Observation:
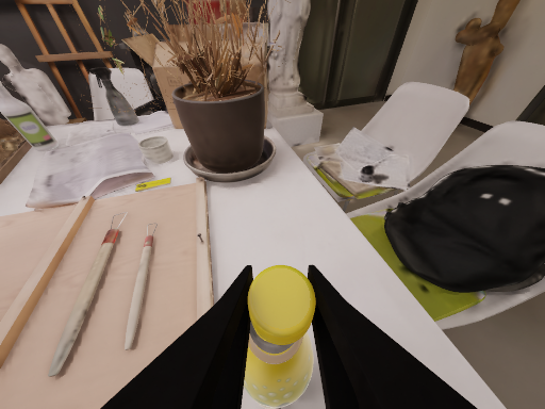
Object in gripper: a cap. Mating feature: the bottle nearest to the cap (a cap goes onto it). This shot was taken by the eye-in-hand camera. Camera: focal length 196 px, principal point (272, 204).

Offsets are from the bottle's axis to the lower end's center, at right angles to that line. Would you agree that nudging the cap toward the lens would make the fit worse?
No
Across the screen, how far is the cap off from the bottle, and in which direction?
3 mm to the right
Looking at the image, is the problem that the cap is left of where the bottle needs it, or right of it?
It's right of it.
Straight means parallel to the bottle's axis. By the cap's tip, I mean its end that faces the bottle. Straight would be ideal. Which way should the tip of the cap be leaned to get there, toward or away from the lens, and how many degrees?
Toward the lens, 4.2°
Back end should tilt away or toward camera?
away
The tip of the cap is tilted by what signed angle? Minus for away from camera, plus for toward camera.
-4.2°
